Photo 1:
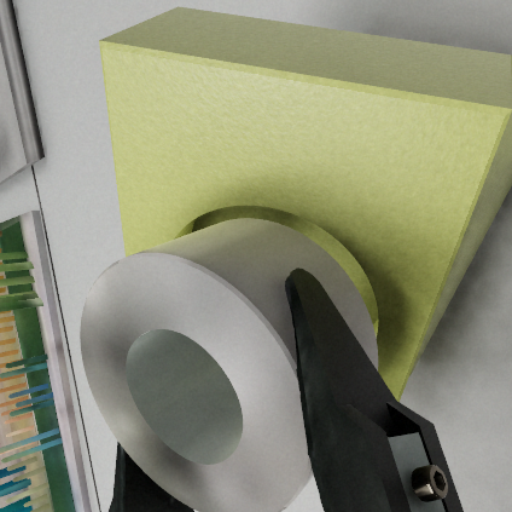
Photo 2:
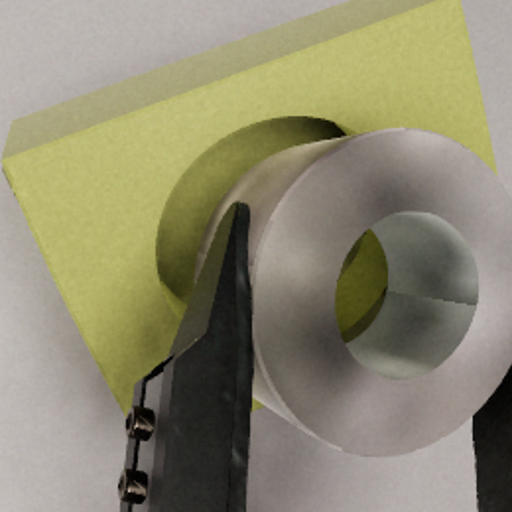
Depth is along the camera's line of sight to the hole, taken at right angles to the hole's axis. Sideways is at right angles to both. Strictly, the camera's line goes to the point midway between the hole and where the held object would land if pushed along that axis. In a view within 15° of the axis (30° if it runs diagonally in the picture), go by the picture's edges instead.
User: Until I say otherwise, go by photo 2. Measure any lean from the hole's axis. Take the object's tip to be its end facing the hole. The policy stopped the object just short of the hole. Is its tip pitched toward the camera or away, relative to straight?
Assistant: Its tip is pitched away from the camera.

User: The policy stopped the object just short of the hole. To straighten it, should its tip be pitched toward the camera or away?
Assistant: Its tip should be pitched toward the camera.

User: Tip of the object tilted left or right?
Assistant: Left

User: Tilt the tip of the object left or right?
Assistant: Right

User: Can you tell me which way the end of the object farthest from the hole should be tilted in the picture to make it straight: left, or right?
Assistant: Left

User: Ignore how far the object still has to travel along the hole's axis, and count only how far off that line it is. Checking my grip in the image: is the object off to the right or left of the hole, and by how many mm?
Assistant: Right, 1 mm

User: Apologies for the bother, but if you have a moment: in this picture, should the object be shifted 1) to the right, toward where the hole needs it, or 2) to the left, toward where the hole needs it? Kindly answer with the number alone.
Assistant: 2

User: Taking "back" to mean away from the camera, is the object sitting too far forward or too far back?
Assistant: too far back
